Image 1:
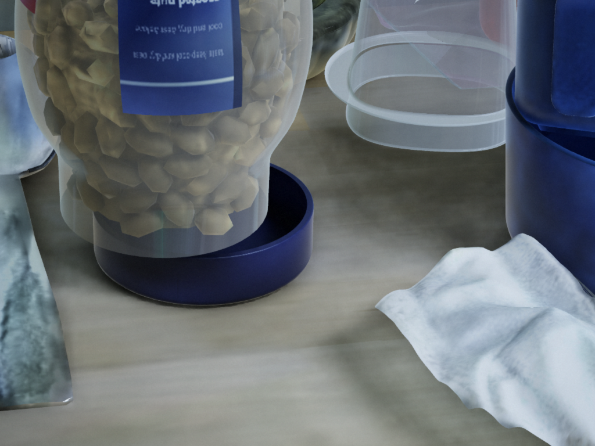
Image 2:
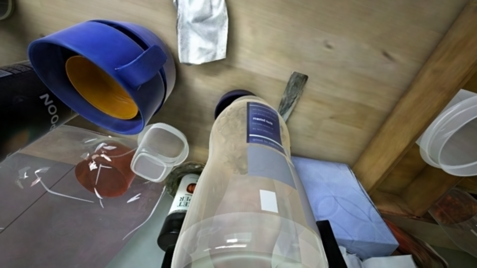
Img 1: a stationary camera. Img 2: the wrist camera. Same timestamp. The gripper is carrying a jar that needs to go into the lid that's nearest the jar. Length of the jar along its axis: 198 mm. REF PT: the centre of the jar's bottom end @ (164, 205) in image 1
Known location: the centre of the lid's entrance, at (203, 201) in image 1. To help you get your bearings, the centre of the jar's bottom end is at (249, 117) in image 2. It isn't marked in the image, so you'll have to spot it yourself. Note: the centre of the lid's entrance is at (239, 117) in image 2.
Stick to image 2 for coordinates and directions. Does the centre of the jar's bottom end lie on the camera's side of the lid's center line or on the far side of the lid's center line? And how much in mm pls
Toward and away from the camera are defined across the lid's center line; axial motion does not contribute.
Camera's side, 1.3 mm
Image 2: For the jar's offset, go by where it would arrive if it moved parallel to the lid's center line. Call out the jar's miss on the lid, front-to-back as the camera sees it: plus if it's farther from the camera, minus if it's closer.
-1.3 mm
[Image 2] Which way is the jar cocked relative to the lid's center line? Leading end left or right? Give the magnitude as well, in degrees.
Left, 0.2°
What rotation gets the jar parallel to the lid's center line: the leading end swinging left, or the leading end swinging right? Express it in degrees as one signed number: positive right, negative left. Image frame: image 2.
0.2
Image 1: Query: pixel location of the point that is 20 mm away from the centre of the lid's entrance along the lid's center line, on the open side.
(203, 142)
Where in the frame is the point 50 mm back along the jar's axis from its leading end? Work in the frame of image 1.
(162, 50)
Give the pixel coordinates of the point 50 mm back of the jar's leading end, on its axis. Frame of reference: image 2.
(249, 138)
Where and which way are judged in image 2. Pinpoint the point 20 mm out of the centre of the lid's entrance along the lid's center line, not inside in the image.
(238, 124)
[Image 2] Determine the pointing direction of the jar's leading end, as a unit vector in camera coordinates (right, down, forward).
[0.04, -0.51, 0.86]
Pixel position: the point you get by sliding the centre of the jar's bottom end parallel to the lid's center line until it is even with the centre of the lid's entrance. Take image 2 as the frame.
(249, 116)
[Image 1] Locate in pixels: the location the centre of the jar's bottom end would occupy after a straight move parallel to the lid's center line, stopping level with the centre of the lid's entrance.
(164, 212)
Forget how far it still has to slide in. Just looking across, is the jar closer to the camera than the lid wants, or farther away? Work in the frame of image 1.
closer
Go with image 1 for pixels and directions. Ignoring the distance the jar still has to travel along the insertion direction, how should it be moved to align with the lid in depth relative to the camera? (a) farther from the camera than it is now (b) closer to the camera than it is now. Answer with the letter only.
a
